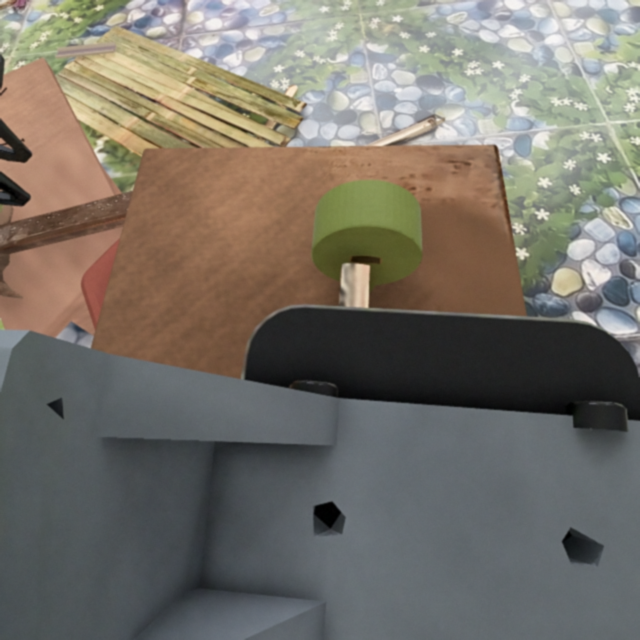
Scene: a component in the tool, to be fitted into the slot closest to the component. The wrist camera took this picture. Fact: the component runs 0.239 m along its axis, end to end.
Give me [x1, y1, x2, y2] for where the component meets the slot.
[310, 210, 420, 320]
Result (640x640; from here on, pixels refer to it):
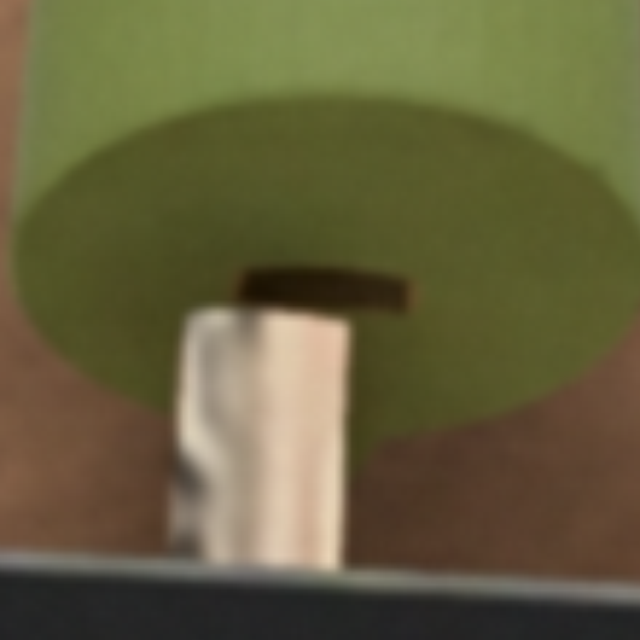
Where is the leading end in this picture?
[266, 328]
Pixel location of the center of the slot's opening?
[325, 287]
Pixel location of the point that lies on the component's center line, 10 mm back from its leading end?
[260, 441]
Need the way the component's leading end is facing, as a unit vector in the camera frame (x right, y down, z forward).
[0.07, -0.91, 0.40]
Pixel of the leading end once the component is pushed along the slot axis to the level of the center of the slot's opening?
[268, 269]
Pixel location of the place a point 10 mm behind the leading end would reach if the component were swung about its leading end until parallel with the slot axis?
[261, 441]
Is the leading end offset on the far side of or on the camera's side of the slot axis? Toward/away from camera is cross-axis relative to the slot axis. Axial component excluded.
camera's side
